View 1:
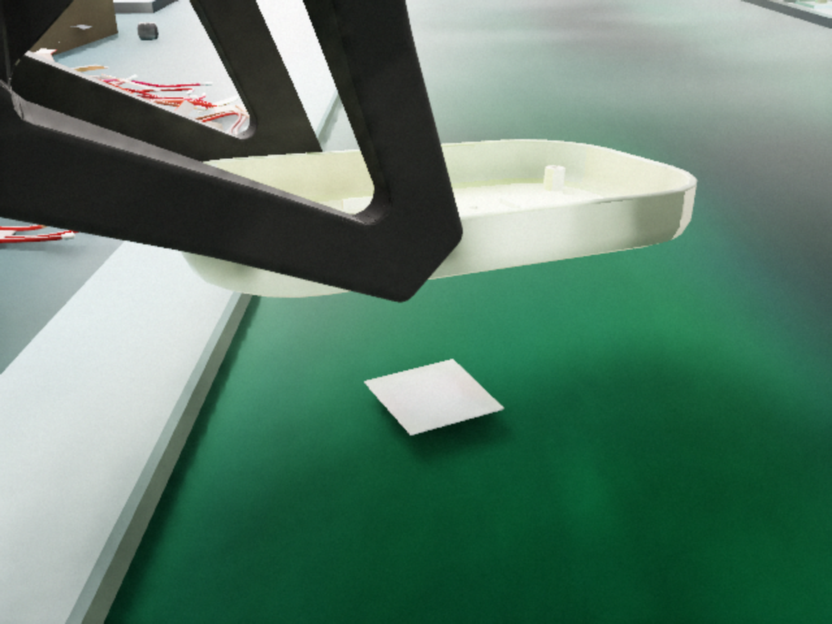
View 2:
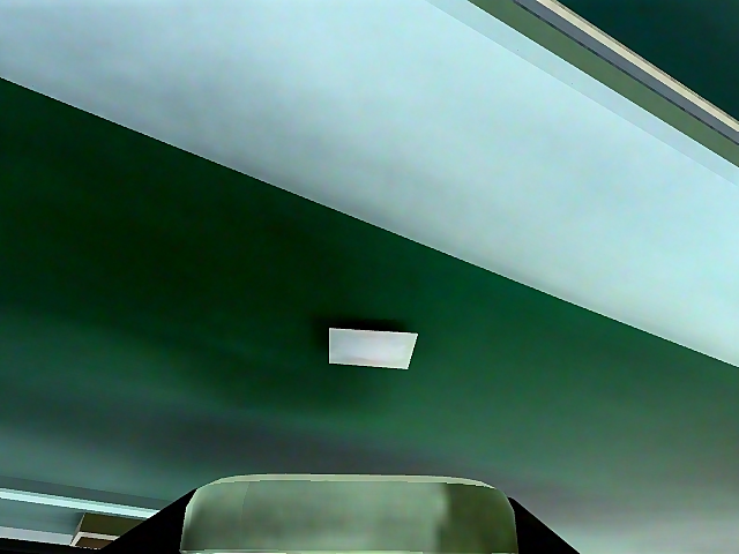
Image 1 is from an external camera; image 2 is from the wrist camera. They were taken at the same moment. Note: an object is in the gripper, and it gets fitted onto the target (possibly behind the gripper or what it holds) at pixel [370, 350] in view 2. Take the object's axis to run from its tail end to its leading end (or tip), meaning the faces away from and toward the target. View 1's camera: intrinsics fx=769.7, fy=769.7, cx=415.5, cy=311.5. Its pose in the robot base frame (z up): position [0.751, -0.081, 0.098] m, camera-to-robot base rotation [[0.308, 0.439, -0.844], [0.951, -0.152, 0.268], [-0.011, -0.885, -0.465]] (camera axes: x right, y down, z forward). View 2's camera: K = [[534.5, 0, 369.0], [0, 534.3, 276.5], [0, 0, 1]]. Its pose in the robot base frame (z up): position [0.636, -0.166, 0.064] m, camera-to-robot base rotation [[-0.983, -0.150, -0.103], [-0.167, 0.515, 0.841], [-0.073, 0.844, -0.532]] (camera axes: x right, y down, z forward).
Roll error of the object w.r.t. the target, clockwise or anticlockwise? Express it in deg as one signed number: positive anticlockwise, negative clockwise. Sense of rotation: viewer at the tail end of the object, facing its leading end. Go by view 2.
0
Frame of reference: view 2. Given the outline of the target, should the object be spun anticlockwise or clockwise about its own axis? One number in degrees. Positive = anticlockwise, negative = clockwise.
0
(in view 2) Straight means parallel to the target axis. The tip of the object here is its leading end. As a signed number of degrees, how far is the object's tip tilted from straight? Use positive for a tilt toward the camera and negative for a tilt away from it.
+4°
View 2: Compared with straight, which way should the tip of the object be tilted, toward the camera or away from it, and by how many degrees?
Away from the camera, 4°
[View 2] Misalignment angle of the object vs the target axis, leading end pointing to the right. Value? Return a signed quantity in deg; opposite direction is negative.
-4
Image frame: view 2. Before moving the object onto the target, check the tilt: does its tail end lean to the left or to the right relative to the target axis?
Right
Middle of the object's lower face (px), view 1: (434, 230)
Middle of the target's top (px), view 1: (432, 393)
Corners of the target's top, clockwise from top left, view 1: (364, 381), (452, 357), (504, 407), (409, 436)
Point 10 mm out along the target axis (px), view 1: (432, 354)
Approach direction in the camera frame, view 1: [0.01, 0.89, 0.46]
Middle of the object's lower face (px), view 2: (351, 503)
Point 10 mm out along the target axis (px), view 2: (367, 385)
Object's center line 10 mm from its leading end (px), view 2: (350, 552)
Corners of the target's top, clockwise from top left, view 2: (325, 328), (417, 335), (409, 369), (329, 363)
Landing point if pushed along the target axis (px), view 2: (364, 349)
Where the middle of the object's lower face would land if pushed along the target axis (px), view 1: (434, 397)
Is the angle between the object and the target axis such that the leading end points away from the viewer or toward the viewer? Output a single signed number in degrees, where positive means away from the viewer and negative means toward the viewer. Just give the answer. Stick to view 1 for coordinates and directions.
-5
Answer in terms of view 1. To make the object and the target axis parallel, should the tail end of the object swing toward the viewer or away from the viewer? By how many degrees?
Toward, 5°
